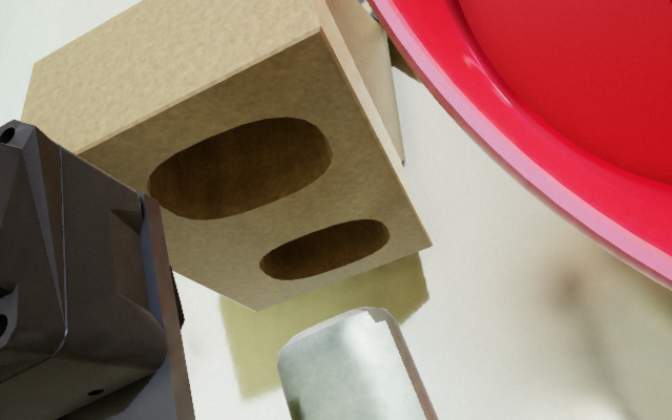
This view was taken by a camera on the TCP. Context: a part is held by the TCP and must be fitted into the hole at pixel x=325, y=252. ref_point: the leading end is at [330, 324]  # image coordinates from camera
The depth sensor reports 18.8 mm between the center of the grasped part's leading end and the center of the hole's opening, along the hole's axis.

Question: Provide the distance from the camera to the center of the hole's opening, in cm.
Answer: 15.7 cm
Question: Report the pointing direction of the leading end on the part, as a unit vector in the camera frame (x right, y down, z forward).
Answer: [-0.35, -0.84, 0.41]
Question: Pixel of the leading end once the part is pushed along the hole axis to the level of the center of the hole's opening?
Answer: [320, 278]
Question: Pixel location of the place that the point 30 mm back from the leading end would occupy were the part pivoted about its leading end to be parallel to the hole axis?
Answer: [348, 411]
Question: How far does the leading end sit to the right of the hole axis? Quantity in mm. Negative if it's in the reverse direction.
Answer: -3.9
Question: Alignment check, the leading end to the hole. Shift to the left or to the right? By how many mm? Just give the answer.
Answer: right, 3.9 mm
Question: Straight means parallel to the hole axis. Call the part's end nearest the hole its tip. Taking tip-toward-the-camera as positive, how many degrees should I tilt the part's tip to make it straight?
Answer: -8 degrees
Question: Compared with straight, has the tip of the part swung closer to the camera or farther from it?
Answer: closer
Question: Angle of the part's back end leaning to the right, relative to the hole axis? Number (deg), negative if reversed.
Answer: 8
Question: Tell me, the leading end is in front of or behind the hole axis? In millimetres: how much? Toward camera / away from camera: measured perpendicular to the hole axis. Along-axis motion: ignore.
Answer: behind, 20.2 mm
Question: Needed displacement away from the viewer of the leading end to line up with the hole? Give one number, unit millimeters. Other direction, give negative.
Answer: -20.2
